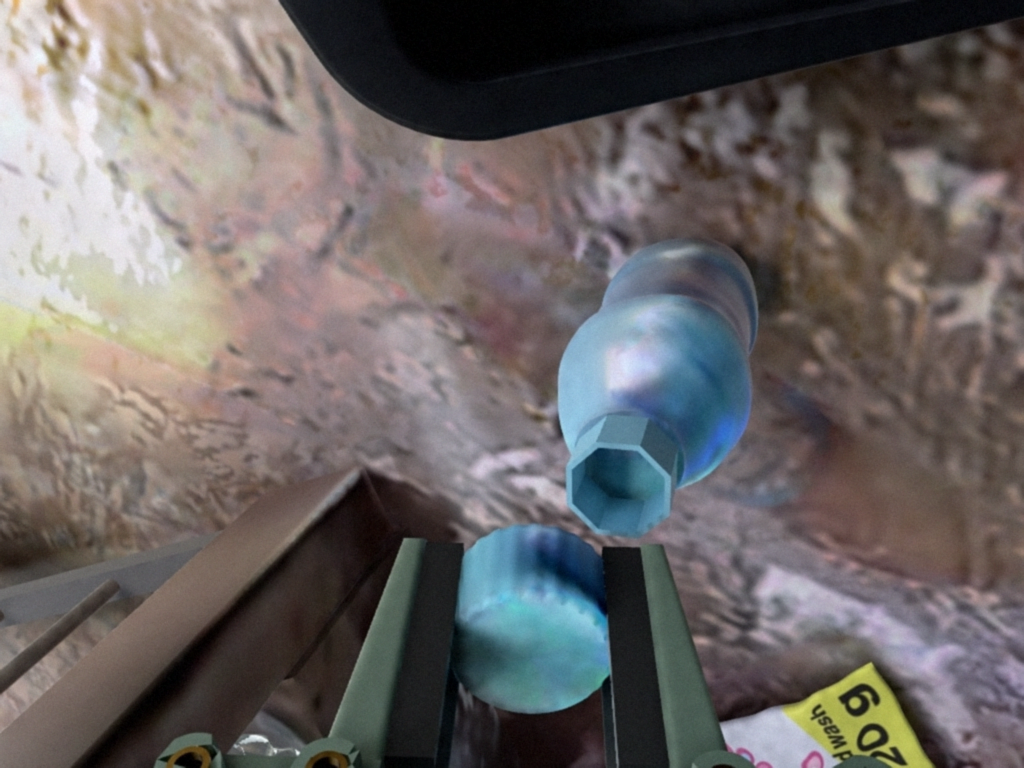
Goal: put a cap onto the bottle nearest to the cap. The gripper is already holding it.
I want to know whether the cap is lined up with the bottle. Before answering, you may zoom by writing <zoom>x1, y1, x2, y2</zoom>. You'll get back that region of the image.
<zoom>400, 300, 740, 640</zoom>
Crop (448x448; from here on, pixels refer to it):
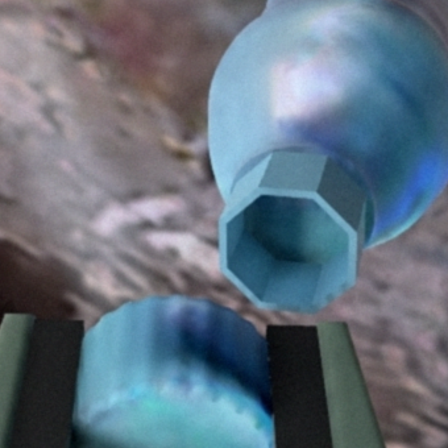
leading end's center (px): [174, 375]
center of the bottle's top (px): [286, 251]
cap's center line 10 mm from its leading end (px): [173, 422]
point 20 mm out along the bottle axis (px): [267, 310]
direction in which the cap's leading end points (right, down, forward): [0.04, -0.48, 0.88]
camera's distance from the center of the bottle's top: 20.6 cm
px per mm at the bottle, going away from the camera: 4.8
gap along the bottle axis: 37 mm
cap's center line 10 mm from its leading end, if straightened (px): [157, 415]
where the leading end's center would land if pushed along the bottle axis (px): [225, 258]

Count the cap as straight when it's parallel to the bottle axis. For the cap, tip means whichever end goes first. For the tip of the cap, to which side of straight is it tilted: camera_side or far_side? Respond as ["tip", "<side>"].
["tip", "camera_side"]

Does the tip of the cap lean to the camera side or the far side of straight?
It leans to the camera side, by 2°.

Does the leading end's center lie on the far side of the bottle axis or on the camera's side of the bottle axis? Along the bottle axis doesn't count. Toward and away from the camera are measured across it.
far side

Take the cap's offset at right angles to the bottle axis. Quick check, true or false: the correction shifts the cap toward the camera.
True

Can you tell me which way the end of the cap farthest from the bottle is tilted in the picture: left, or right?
Right

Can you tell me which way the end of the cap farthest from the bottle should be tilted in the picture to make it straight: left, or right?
Left
